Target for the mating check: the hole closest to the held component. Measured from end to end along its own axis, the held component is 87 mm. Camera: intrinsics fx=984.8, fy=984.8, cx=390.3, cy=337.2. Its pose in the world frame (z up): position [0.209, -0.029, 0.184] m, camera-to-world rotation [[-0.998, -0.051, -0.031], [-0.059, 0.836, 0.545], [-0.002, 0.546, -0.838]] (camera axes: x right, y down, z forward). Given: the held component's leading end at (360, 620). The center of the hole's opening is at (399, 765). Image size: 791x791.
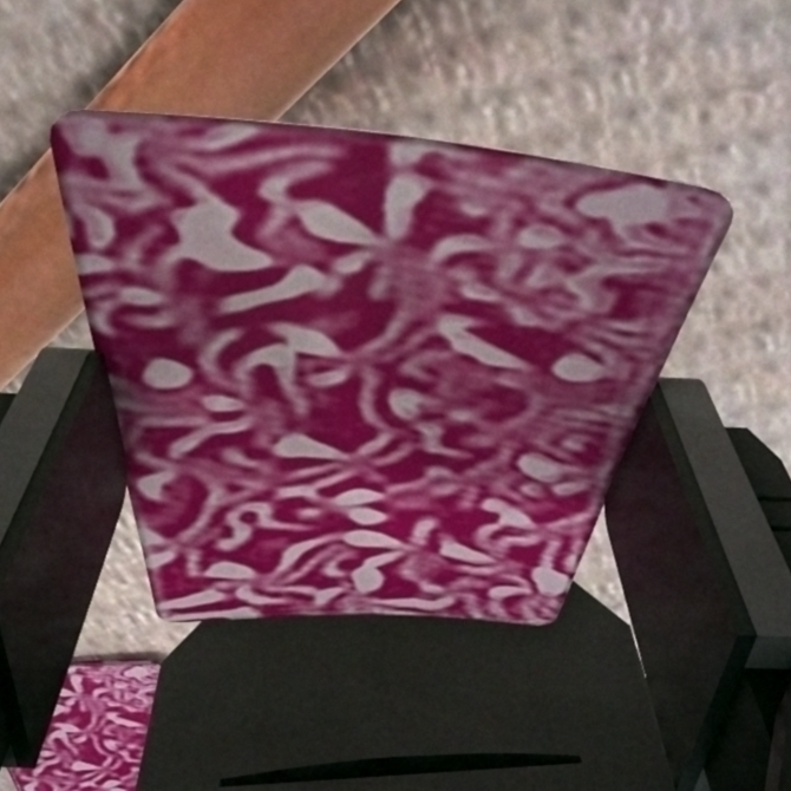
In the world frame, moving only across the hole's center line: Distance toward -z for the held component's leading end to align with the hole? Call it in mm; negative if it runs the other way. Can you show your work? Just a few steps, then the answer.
Move to the right ≈ 2.8 mm, along [-0.98, -0.14, -0.13]
Move away from the viewer ≈ -3.5 mm, along [0.12, 0.02, -0.99]
z: 2.8 × -0.13 + -3.5 × -0.99 = 3.1 mm
=> -3.1
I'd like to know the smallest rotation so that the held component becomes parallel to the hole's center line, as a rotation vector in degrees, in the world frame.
[14, 2, 7]
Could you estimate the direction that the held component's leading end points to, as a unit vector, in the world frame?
[-0.01, 0.97, -0.25]
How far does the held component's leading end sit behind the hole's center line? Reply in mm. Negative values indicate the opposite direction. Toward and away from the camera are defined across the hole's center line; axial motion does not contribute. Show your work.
Leading end at (360, 620), hole at (399, 765)
Gap along the axis ≈ 31.6 mm
Pushed straight in, it lands at (379, 749)
Its miss has a component of 19.1 px away from the viewer
Scale that way ≈ 5.47 px/mm
Offset = 19.1 / 5.47 = 3.5 mm
=> +3.5
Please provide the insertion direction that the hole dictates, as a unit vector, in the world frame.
[-0.14, 0.99, 0.00]
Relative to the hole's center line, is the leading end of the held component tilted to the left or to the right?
left
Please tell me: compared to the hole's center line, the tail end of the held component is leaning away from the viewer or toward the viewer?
toward
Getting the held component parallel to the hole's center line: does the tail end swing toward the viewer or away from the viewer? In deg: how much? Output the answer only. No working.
away, 15°
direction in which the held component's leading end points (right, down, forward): [-0.05, 0.68, 0.73]
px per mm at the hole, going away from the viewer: 5.6
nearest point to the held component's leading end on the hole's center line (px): (382, 635)
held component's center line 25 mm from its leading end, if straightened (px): (342, 493)
